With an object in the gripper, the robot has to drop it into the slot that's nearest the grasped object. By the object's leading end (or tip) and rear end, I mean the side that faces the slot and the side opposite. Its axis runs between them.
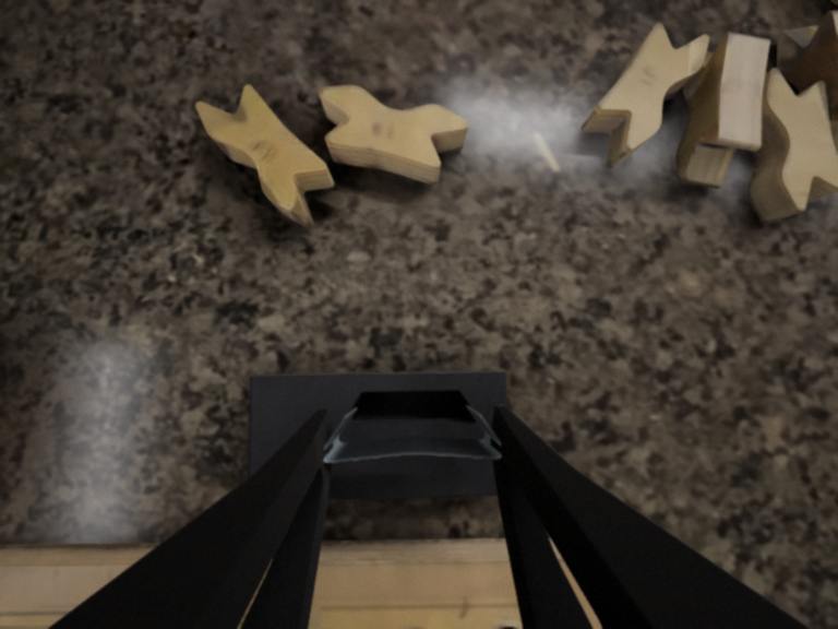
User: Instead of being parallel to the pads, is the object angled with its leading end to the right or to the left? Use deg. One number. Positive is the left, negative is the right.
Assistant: 0
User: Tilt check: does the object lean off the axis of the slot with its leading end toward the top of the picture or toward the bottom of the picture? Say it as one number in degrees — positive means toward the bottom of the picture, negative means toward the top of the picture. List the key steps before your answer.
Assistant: Leading end at [412, 424]
20 mm back along its center line: [412, 436]
If it were straight, that would be at [412, 438]
The difference has a component of 2.0 px toward the top of the picture
At about 3.95 px/mm, that's 2.0 / 3.95 = 0.5 mm
Its rear end leans asin(0.5 / 20) = 1° that way, so its leading end points toward the bottom of the picture
So: 1
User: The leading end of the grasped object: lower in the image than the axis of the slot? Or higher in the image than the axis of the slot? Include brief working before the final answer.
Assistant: Leading end at [412, 424], slot at [410, 408]
Gap along the axis ≈ 19.6 mm
Pushed straight in, it lands at [411, 415]
Its miss has a component of 7.1 px toward the bottom of the picture
Scale that way ≈ 2.85 px/mm
Offset = 7.1 / 2.85 = 2.5 mm
So: lower
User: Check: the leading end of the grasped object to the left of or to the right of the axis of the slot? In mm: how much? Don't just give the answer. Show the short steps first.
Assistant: Leading end at [412, 424], slot at [410, 408]
Gap along the axis ≈ 19.6 mm
Pushed straight in, it lands at [411, 415]
Its miss has a component of 0.6 px to the right
Scale that way ≈ 2.79 px/mm
Offset = 0.6 / 2.79 = 0.2 mm
So: 0.2 mm right
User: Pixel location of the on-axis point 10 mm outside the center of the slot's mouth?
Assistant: [411, 412]
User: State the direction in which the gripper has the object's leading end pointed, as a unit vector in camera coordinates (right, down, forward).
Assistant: [-0.03, 0.12, 0.99]
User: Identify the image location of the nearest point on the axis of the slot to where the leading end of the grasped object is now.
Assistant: [411, 416]
